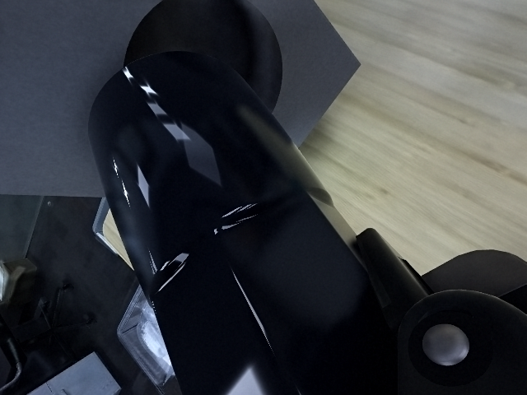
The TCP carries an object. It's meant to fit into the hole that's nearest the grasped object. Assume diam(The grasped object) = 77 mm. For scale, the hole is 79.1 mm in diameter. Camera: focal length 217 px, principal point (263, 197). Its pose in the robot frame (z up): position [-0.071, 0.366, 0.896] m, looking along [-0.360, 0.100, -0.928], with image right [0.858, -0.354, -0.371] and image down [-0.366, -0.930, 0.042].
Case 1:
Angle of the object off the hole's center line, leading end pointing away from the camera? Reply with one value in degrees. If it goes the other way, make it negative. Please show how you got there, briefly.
If it were straight, the object would be seen about 38° from end-on
It's seen about 38° from end-on
Its tail end leans 38 - 38 = 0°
=> 0

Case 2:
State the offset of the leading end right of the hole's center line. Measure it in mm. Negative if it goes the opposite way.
-23.7

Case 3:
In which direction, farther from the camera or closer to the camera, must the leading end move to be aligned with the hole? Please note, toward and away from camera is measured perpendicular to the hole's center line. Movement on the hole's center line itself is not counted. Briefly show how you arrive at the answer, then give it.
Leading end at (188, 141), hole at (215, 95)
Gap along the axis ≈ 11.8 mm
Pushed straight in, it lands at (181, 127)
Its miss has a component of 7.7 px farther from the camera
Scale that way ≈ 1.83 px/mm
Offset = 7.7 / 1.83 = 4.2 mm
=> Closer

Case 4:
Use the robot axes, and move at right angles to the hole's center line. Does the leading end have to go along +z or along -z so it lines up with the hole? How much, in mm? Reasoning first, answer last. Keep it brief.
Move right ≈ 23.7 mm, along [0.91, 0.23, -0.35]
Move farther from the camera ≈ -4.2 mm, along [-0.24, -0.40, -0.88]
z: 23.7 × -0.35 + -4.2 × -0.88 = -4.6 mm
=> 4.6 mm -z

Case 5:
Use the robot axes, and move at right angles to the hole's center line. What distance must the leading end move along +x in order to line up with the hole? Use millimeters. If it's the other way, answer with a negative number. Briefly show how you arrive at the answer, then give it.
Move right ≈ 23.7 mm, along [0.91, 0.23, -0.35]
Move farther from the camera ≈ -4.2 mm, along [-0.24, -0.40, -0.88]
x: 23.7 × 0.91 + -4.2 × -0.24 = 22.6 mm
=> +22.6

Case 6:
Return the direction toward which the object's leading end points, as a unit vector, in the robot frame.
[-0.35, 0.88, -0.32]

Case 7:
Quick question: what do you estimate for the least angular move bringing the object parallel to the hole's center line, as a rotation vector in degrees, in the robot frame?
[1, 0, 0]

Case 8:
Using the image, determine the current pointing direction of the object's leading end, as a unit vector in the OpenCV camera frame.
[-0.49, -0.70, 0.51]

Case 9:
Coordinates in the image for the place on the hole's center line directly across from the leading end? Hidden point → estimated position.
(225, 107)

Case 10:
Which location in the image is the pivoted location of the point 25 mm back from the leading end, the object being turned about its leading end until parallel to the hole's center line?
(207, 174)
